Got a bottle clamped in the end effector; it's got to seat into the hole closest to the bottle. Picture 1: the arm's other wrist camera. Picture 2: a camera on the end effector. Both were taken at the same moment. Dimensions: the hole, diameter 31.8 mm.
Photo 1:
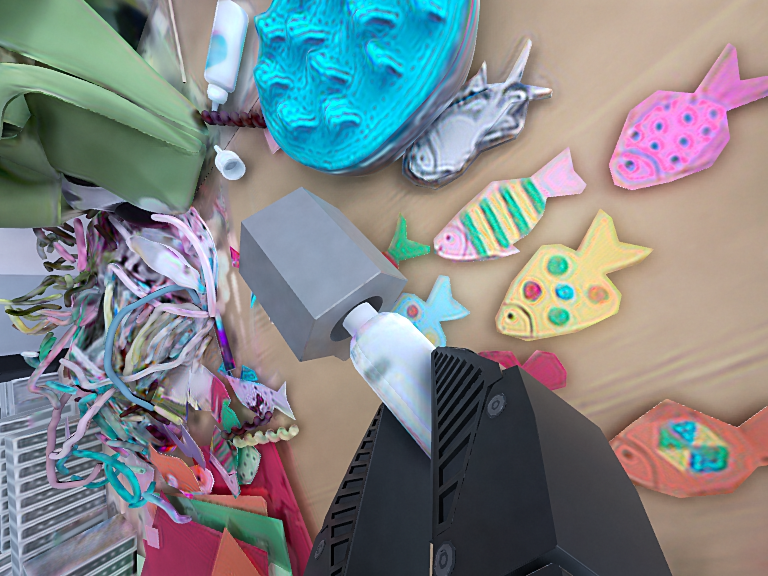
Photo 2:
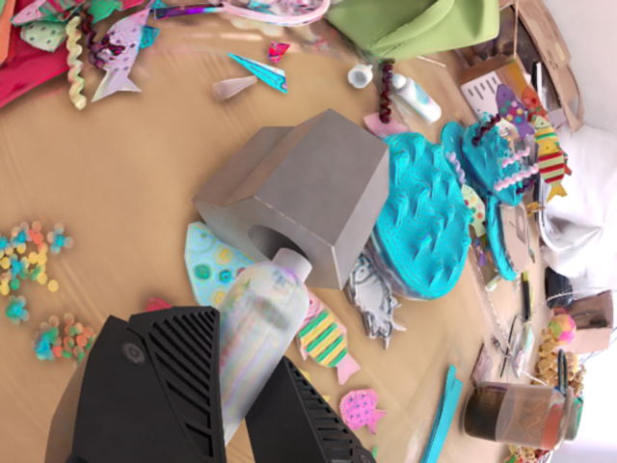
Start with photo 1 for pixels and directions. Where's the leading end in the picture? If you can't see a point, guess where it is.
(356, 314)
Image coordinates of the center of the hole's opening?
(357, 319)
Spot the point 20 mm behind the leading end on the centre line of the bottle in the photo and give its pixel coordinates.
(385, 347)
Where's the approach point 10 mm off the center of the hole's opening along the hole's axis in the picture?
(370, 334)
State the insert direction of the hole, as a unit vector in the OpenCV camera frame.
[-0.63, -0.69, 0.36]
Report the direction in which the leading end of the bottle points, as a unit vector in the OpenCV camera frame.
[-0.66, -0.67, 0.33]
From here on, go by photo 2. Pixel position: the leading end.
(295, 259)
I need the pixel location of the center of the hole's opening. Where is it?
(278, 250)
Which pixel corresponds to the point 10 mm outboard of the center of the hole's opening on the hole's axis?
(265, 268)
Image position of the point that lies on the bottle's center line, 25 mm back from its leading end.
(263, 310)
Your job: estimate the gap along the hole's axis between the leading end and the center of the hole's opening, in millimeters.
1.5 mm
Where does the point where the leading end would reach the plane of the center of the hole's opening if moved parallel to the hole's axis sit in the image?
(297, 256)
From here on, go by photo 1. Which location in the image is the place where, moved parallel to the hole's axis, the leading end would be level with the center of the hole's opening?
(354, 312)
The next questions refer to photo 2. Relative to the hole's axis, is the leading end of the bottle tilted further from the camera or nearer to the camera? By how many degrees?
Nearer, 2.8°
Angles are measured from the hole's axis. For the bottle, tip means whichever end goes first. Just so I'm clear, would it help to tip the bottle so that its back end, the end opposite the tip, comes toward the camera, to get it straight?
Yes
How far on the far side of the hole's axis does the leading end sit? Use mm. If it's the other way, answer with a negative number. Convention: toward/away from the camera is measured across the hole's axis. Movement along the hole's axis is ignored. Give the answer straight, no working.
-5.5
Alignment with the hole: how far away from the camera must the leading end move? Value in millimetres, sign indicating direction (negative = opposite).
5.5
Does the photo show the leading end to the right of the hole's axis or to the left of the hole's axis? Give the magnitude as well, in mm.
Right, 8.4 mm
